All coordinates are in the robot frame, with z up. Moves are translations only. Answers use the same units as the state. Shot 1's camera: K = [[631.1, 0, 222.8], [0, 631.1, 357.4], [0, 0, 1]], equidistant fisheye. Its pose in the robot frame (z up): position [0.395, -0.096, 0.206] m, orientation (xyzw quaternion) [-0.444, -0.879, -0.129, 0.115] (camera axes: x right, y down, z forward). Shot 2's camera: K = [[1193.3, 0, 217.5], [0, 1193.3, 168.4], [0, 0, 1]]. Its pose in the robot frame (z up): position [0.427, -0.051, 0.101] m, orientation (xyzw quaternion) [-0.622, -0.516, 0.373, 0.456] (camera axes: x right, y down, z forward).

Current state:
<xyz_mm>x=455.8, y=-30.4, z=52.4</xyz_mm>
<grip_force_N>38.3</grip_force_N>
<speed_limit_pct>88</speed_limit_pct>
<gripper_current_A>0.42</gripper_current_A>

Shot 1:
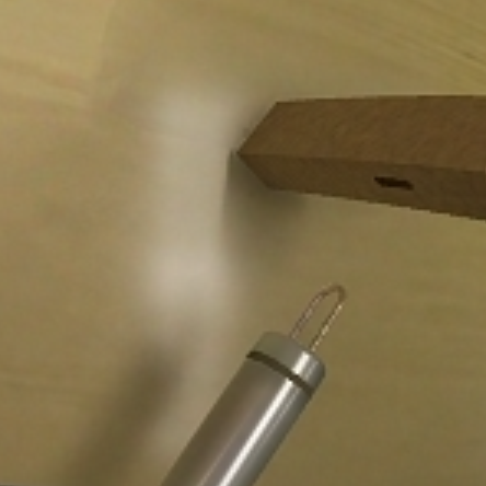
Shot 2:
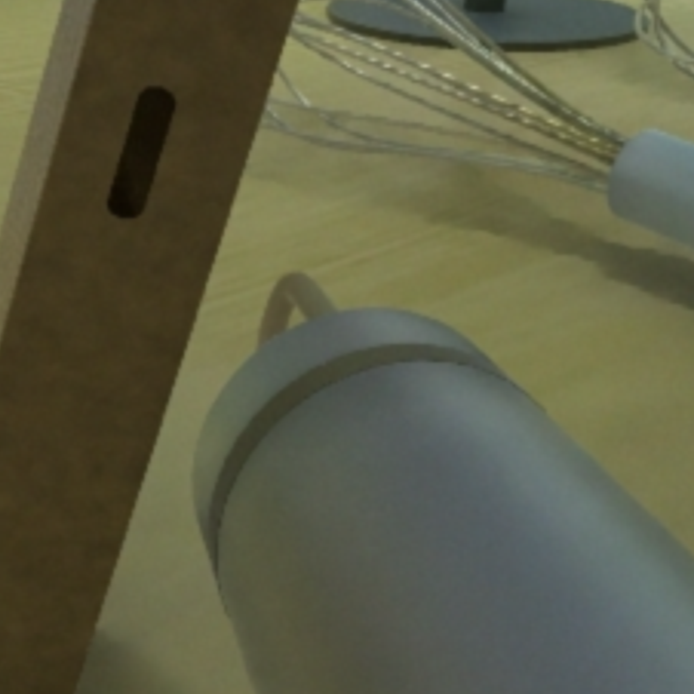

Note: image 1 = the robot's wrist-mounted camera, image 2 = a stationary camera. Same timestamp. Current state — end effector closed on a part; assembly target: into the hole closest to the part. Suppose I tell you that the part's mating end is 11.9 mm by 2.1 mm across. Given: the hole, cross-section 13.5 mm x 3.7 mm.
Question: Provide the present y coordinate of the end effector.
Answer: -30.4
